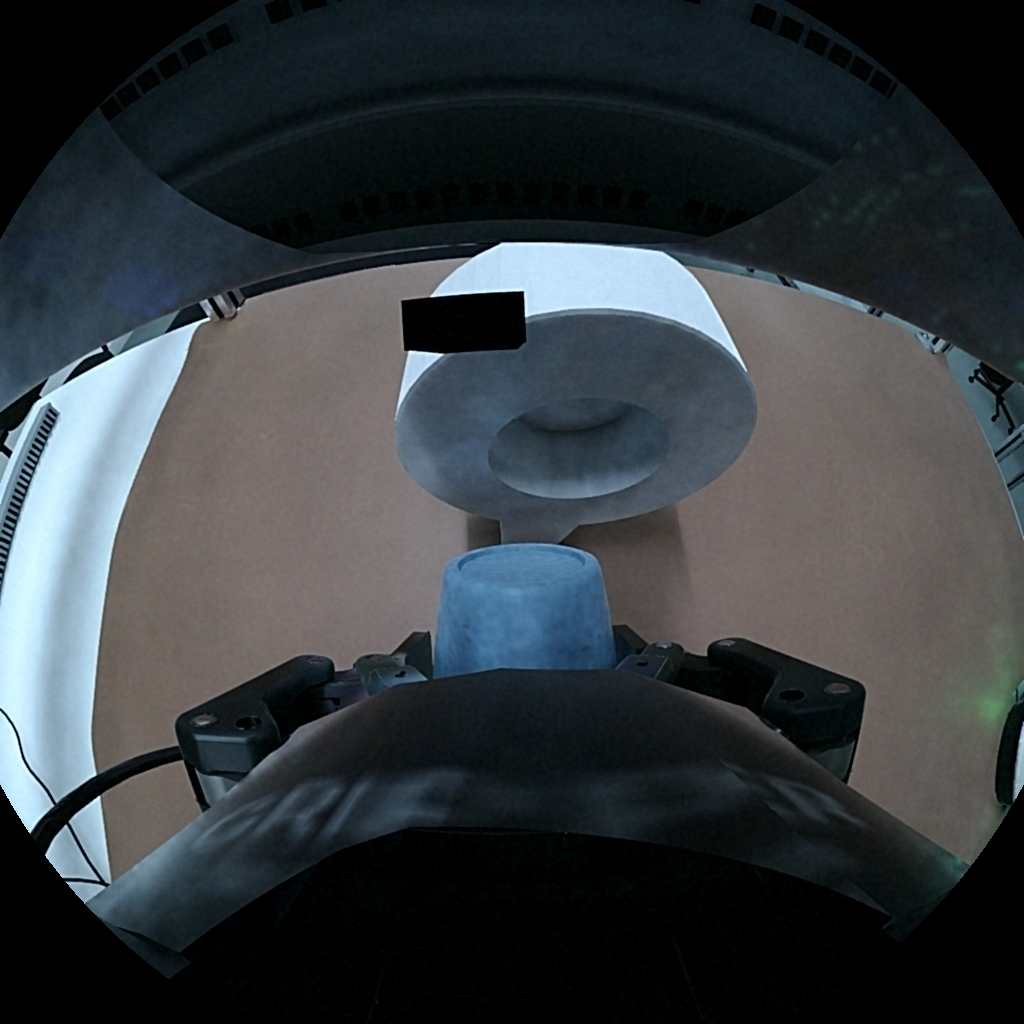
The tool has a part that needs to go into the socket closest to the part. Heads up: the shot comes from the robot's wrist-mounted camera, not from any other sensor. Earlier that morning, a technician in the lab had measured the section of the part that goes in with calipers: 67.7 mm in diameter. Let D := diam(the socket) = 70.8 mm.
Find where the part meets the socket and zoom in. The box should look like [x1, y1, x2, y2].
[190, 170, 780, 760]
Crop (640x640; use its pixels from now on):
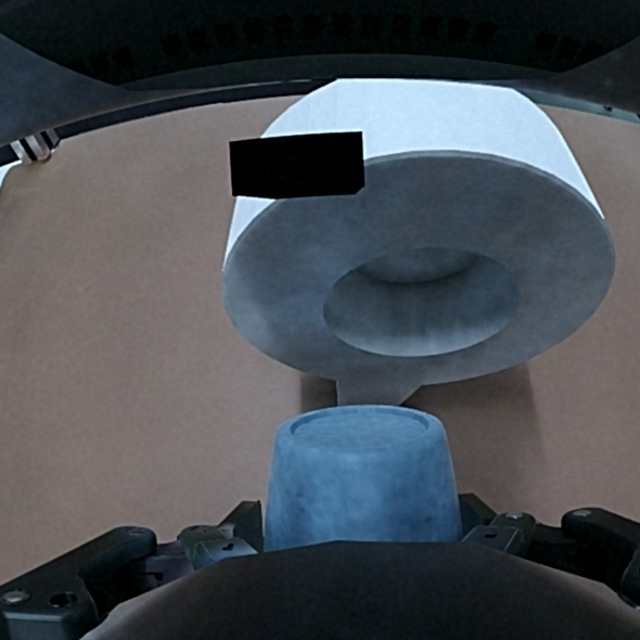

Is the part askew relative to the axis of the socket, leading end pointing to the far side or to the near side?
near side

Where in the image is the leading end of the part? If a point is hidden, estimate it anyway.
[359, 424]

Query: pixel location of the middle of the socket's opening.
[423, 312]

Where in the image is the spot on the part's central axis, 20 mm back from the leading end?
[361, 482]

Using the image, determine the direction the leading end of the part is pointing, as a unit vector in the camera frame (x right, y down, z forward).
[-0.04, -0.99, -0.16]

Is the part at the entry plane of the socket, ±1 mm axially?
no

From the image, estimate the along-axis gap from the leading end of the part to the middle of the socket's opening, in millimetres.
40.4

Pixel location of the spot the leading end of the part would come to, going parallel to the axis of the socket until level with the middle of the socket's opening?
[356, 313]
